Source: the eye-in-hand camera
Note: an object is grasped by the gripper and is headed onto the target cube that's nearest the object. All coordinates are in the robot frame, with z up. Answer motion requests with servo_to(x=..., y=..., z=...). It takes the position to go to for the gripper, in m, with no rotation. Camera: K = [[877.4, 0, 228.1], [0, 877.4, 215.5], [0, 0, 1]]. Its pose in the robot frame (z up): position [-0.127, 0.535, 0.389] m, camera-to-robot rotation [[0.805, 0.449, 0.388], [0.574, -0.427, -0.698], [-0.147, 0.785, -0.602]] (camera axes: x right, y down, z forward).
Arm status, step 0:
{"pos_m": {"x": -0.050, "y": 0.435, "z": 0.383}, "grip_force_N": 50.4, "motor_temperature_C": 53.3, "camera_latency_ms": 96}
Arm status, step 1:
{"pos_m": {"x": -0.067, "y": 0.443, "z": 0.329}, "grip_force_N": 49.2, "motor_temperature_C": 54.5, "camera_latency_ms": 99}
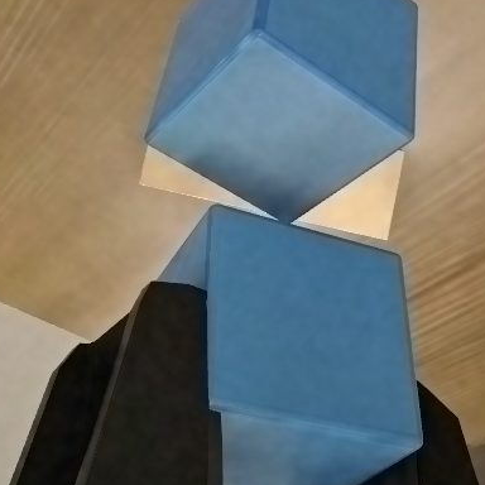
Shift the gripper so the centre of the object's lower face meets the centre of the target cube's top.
servo_to(x=-0.077, y=0.457, z=0.317)
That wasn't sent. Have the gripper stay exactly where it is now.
servo_to(x=-0.067, y=0.443, z=0.329)
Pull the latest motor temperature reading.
54.5 C
